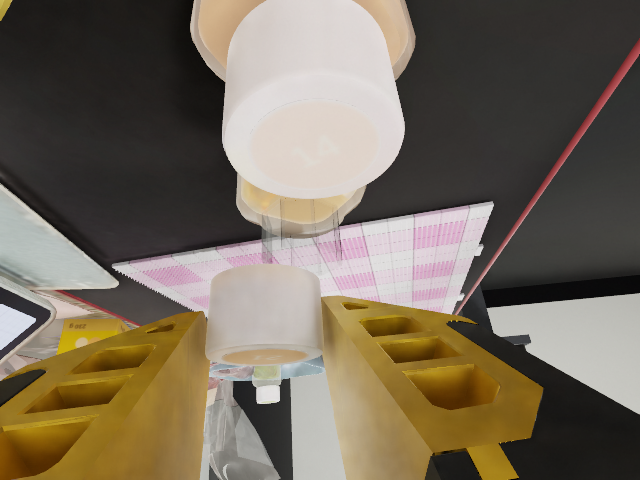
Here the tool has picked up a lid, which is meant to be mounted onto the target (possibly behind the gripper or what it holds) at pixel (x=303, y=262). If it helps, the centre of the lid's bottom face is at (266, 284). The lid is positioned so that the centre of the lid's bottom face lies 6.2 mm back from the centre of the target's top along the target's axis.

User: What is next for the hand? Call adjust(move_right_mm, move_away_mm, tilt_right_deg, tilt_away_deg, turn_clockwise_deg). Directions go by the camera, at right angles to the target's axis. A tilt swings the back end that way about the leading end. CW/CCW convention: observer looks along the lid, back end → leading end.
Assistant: adjust(10.1, 0.9, 1, 0, 0)
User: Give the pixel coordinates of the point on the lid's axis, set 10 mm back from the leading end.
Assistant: (266, 321)
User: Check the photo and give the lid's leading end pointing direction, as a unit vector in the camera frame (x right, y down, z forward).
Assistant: [-0.06, -0.89, 0.46]
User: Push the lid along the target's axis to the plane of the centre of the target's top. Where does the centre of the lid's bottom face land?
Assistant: (266, 262)
